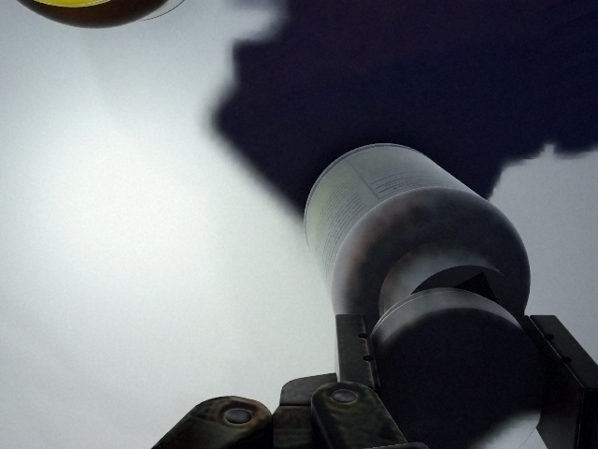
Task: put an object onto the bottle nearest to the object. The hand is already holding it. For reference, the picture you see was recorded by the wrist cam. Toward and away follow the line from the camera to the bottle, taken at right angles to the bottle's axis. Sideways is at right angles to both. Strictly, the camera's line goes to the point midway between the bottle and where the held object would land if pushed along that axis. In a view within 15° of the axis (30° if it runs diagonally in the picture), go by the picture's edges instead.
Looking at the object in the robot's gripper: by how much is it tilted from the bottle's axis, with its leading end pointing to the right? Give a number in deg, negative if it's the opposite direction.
4
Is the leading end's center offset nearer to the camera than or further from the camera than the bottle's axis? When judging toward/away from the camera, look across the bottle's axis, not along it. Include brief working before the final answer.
Leading end at (441, 359), bottle at (461, 326)
Gap along the axis ≈ 5.5 mm
Pushed straight on, it lands at (434, 349)
Its miss has a component of 3.9 px further from the camera
Scale that way ≈ 3.59 px/mm
Offset = 3.9 / 3.59 = 1.1 mm
So: Further
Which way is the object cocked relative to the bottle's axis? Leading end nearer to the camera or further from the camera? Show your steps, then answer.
If it were straight, the object would be seen about 33° from end-on
It's seen about 27° from end-on
Its rear end leans 33 - 27 = 6° nearer to the camera, so its leading end points further from the camera
So: Further
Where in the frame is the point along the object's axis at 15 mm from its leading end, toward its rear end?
(454, 390)
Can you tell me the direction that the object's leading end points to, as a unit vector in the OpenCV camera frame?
[0.02, -0.25, 0.97]
